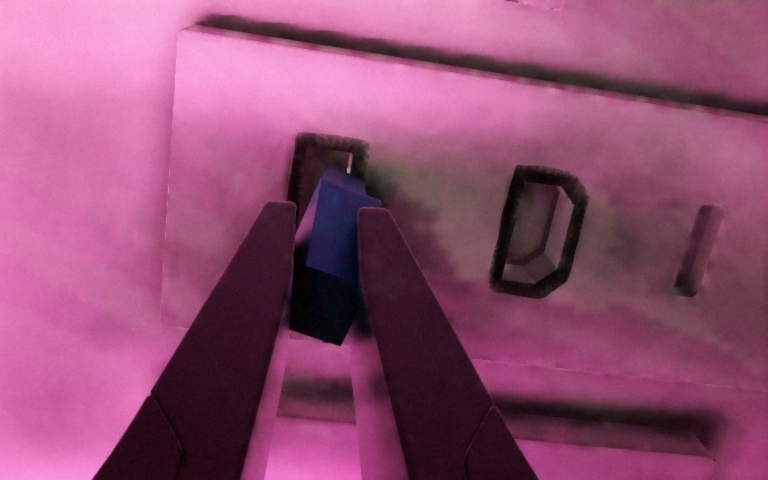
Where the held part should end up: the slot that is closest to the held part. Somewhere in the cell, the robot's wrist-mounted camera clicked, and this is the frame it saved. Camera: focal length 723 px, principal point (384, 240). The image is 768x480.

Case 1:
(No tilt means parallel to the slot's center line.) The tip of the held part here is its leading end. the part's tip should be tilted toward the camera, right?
no
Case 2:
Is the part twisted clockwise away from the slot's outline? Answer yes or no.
Yes
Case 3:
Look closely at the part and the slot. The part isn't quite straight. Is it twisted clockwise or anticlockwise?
clockwise
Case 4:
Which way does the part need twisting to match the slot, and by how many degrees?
Counterclockwise, 15°
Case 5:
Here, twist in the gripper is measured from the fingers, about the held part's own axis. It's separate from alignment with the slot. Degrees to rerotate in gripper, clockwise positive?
-19°
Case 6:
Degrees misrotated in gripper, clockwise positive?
+19°
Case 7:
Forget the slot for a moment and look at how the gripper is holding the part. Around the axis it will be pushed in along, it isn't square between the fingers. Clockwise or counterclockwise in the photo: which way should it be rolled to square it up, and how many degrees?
counterclockwise, 19 degrees
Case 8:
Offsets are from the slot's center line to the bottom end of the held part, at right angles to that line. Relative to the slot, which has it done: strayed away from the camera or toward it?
away
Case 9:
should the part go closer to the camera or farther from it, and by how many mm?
closer to the camera, 1.8 mm
